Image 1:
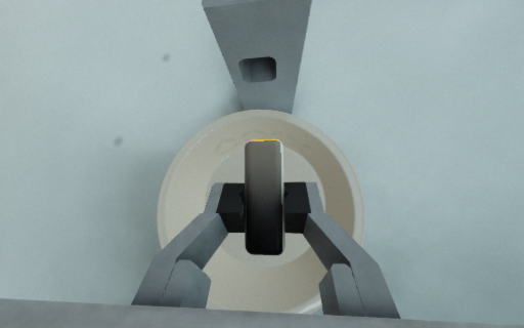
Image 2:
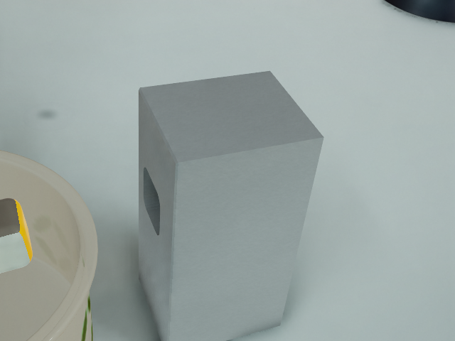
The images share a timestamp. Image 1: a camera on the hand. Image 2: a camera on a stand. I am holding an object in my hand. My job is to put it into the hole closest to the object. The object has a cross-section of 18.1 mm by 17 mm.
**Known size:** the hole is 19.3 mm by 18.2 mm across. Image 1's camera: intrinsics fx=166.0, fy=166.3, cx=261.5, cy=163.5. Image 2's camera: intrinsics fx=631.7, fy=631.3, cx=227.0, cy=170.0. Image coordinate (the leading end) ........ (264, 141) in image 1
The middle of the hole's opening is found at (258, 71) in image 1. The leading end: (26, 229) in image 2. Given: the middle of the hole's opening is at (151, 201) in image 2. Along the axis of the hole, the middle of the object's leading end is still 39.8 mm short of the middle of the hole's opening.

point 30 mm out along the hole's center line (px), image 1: (259, 123)
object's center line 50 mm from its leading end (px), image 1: (265, 245)
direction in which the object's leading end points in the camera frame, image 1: [-0.01, -1.00, 0.07]
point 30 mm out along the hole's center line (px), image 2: (58, 219)
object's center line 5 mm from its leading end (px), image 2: (10, 233)
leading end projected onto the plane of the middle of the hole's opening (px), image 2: (153, 204)
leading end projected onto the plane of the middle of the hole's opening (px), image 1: (262, 69)
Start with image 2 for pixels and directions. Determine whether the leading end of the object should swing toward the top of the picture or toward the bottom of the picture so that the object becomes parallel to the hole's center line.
down
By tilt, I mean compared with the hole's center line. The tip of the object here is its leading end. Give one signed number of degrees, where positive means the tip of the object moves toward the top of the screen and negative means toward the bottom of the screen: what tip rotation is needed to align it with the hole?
-3
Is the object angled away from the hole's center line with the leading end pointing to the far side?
no
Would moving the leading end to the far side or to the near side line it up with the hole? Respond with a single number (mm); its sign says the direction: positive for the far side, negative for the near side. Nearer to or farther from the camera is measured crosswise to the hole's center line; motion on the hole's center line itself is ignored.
2.3
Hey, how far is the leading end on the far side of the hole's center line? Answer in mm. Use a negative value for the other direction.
-2.3
